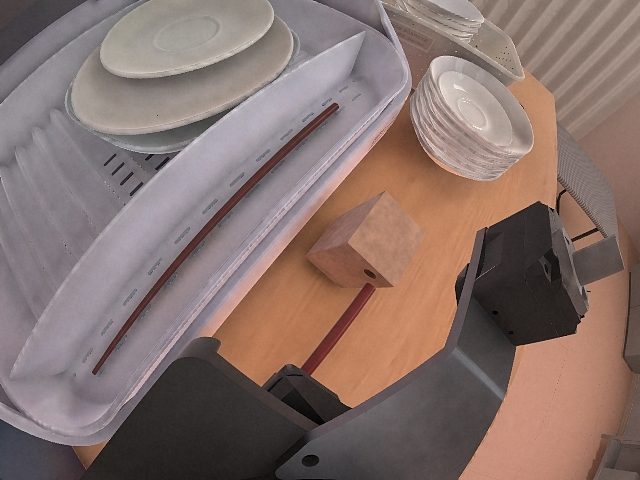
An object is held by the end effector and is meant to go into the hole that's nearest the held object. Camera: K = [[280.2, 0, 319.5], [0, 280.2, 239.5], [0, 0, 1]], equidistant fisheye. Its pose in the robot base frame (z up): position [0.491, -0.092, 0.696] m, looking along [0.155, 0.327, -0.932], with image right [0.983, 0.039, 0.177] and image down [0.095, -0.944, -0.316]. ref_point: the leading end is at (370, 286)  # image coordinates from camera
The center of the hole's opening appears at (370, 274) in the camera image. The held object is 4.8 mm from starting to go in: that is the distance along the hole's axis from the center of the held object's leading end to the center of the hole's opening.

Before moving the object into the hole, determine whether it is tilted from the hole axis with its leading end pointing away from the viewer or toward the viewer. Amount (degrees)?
toward, 1°
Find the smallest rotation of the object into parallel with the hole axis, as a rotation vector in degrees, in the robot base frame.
[-1, 1, 2]
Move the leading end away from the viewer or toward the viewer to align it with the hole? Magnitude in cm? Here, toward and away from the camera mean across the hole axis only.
toward, 0.19 cm
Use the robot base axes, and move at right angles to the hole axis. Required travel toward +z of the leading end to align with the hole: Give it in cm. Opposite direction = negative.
0.12
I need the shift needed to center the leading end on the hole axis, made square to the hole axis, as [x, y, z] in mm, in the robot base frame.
[-3.6, 2.4, 1.2]
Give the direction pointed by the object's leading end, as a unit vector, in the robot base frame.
[0.59, 0.81, 0.02]
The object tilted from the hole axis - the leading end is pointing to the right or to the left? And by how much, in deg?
right, 2°
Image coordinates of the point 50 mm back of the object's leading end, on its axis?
(312, 363)
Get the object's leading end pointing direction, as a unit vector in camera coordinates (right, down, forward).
[0.61, -0.72, 0.34]
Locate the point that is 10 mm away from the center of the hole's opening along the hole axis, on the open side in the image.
(359, 288)
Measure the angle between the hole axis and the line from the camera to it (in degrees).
69°
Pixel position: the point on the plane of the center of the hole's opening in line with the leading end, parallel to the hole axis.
(375, 279)
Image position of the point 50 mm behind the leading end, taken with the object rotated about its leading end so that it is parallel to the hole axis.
(315, 365)
